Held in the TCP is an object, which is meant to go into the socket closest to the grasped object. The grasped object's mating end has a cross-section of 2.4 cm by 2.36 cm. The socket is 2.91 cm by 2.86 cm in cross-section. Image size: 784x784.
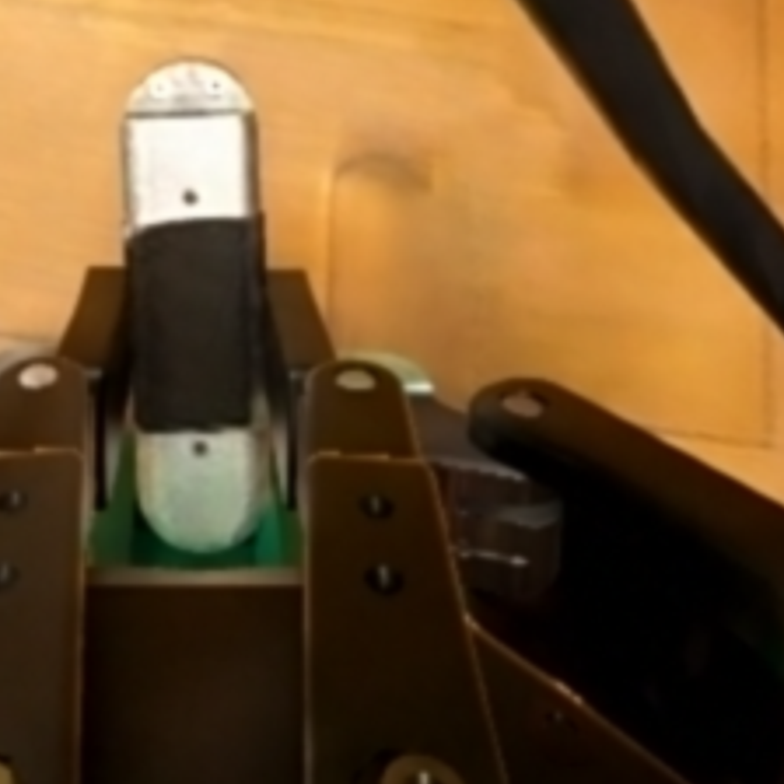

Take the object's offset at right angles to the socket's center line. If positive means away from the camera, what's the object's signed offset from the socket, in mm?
-3 mm
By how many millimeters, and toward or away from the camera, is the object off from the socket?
3 mm toward the camera.
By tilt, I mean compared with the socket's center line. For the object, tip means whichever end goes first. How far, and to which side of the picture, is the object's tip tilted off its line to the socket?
14° to the right
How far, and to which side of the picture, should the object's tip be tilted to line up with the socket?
14° to the left
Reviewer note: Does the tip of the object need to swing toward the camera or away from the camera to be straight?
The tip needs to swing 10° away from the camera.
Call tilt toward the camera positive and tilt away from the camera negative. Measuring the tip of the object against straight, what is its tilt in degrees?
+10°
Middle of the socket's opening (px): (206, 522)
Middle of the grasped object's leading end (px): (205, 518)
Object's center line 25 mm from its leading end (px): (200, 394)
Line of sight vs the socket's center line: 45°
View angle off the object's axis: 56°
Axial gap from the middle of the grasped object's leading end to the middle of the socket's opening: 4 mm
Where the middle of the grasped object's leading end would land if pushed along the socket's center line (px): (202, 533)
